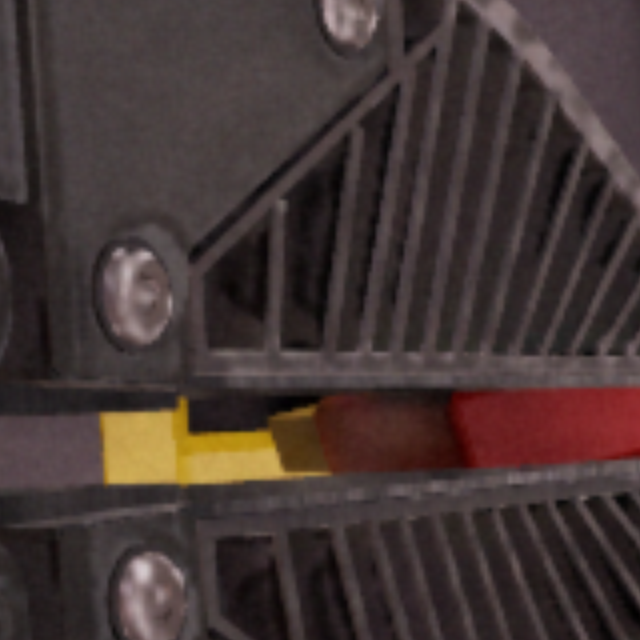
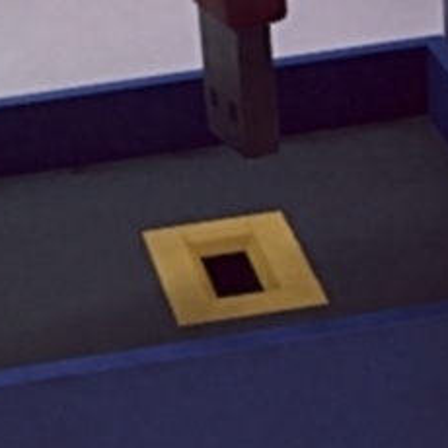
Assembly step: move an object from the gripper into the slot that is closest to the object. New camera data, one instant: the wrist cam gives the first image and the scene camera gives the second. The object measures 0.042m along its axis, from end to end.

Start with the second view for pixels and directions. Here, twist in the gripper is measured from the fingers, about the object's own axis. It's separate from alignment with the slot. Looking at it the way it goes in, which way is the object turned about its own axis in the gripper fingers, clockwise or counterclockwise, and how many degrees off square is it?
13° counterclockwise
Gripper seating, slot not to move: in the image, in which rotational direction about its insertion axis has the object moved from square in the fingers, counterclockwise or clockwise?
Counterclockwise
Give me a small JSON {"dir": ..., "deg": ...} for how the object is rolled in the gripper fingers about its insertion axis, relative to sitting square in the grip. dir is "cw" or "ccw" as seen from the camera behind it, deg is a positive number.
{"dir": "ccw", "deg": 13}
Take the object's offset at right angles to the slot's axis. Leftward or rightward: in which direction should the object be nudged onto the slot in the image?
Leftward
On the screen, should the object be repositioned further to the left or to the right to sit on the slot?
It should be repositioned further to the left.
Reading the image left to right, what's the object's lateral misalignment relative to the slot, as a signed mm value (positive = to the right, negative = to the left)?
+2.4 mm
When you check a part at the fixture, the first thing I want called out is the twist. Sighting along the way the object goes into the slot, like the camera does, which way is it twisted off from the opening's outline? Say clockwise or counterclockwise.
counterclockwise
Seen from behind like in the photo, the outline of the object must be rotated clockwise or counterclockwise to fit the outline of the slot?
clockwise
